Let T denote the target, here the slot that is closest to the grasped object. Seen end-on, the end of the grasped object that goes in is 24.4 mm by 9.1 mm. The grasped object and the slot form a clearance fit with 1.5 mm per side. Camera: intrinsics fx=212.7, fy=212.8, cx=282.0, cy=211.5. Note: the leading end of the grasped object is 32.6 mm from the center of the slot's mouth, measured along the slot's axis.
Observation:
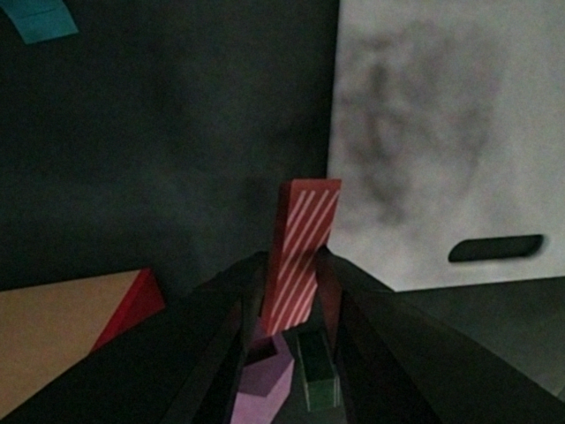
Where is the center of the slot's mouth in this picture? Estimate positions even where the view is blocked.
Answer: x=252, y=352
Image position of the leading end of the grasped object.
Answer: x=283, y=322
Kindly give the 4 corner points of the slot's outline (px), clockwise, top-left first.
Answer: x=227, y=351, x=270, y=336, x=277, y=354, x=231, y=371
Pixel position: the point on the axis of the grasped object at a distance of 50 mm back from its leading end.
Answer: x=300, y=241
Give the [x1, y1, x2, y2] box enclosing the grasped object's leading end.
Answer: [259, 308, 307, 338]
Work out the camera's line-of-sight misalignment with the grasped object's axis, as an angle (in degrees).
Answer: 39.8°
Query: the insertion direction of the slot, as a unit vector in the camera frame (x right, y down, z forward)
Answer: [-0.07, 0.92, 0.38]
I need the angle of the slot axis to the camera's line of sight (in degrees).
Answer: 34.0°
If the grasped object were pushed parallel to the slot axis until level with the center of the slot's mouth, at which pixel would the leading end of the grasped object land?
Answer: x=279, y=362
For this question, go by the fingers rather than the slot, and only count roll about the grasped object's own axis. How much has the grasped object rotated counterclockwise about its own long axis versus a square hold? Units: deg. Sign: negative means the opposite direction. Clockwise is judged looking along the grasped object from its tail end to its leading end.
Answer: 32.7
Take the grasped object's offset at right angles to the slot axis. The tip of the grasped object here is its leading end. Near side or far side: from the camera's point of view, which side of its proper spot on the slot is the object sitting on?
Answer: Near side
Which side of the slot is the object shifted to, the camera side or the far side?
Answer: The camera side, 5.1 mm.
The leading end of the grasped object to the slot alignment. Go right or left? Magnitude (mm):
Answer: left, 16.6 mm
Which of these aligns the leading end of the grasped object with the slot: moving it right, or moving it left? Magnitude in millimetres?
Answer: left, 16.6 mm
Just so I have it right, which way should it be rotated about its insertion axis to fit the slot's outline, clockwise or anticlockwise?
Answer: Clockwise
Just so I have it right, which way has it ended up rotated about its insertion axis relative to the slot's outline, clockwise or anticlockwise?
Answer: Anticlockwise
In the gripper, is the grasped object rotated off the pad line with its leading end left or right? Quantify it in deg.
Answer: left, 7.8°
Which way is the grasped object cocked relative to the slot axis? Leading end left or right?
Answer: left
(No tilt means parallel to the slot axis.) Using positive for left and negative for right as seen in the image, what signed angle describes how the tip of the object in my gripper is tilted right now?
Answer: 3.9°
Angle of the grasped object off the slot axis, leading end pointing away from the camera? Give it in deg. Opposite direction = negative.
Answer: 1.1
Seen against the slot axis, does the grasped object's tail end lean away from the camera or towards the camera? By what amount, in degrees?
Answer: towards, 1.1°
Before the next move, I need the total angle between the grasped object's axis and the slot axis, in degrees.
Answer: 4.0°
